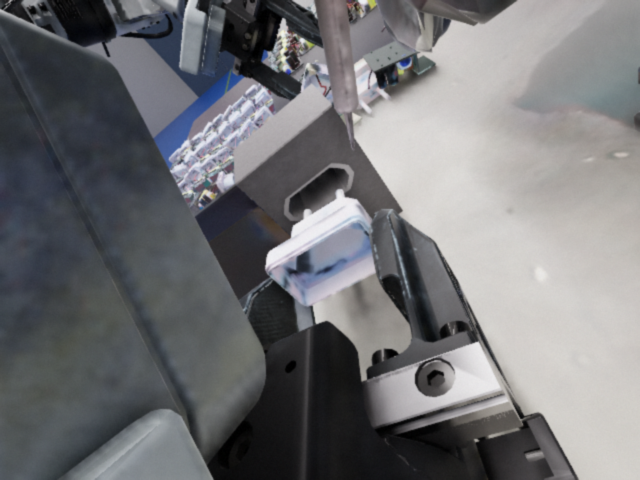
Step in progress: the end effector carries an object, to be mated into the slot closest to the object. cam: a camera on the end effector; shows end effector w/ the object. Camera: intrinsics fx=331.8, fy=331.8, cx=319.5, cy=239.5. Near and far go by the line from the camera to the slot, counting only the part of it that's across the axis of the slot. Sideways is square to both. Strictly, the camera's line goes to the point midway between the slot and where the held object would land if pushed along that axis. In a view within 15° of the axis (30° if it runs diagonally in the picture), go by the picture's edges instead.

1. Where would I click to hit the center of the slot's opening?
[318, 193]

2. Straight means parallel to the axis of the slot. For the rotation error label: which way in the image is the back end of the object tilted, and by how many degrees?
Left, 10°

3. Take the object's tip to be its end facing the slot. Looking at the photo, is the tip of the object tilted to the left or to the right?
To the right.

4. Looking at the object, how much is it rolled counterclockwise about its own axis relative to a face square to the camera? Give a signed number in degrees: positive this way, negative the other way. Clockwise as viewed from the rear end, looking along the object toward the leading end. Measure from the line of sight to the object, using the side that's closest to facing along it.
+30

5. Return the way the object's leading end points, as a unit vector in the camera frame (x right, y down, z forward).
[-0.05, -0.61, 0.79]

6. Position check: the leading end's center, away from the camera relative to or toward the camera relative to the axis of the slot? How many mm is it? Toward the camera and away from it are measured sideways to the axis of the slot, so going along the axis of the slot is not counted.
2.8 mm toward

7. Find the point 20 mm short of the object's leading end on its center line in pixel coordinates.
[325, 224]

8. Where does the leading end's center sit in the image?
[323, 200]

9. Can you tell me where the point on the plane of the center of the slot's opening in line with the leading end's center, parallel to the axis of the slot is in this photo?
[317, 189]
